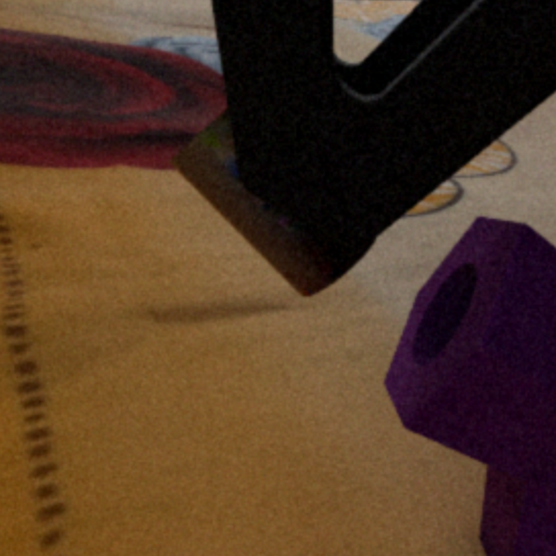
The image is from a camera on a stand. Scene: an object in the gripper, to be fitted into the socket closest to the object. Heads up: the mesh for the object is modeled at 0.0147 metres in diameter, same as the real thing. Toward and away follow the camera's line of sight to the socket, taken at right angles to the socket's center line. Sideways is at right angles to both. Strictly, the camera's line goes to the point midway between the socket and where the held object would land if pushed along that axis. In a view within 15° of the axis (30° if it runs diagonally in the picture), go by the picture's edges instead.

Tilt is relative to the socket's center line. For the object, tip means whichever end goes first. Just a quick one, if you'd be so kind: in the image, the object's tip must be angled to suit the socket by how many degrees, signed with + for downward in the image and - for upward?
-19°
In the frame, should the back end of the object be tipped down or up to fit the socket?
down
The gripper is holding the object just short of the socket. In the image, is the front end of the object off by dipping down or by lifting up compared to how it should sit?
down
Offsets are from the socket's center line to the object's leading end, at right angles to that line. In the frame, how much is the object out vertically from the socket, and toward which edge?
1.1 mm, toward the bottom edge
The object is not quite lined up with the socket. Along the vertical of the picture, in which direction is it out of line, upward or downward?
Downward
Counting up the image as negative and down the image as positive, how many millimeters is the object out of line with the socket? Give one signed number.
+1.1 mm
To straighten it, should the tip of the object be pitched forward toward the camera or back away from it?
The tip should be pitched forward toward the camera.
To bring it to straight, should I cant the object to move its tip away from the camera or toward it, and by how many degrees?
Tip toward the camera, 7°
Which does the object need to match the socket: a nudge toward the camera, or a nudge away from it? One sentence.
It needs a nudge toward the camera.
